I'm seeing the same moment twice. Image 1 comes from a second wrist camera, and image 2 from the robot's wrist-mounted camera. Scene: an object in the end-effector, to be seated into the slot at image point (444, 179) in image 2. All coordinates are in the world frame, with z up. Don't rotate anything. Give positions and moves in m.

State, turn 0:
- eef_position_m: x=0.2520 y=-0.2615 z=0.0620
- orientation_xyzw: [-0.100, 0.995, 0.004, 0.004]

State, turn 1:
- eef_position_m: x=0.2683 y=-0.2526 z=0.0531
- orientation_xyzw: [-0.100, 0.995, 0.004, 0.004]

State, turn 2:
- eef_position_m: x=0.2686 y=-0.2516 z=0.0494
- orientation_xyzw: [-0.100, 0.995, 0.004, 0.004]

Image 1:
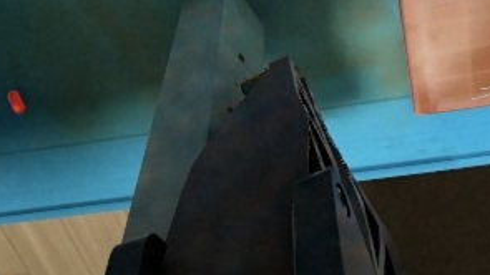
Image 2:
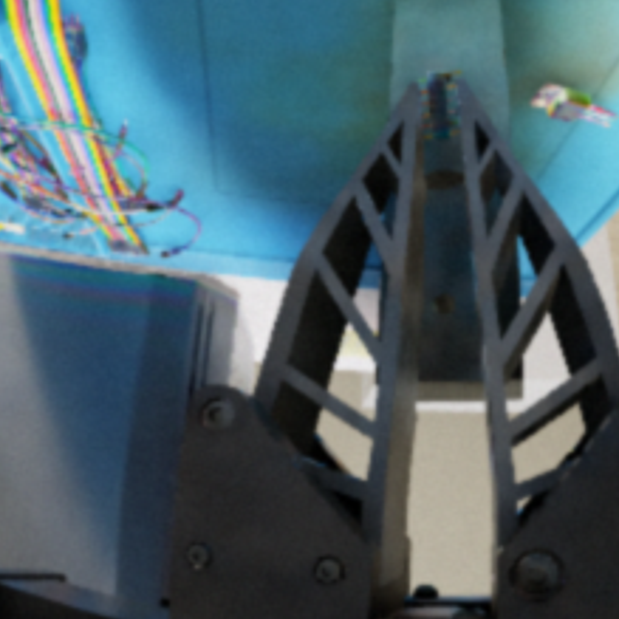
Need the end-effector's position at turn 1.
x=0.2683 y=-0.2526 z=0.0531

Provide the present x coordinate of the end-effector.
0.2686
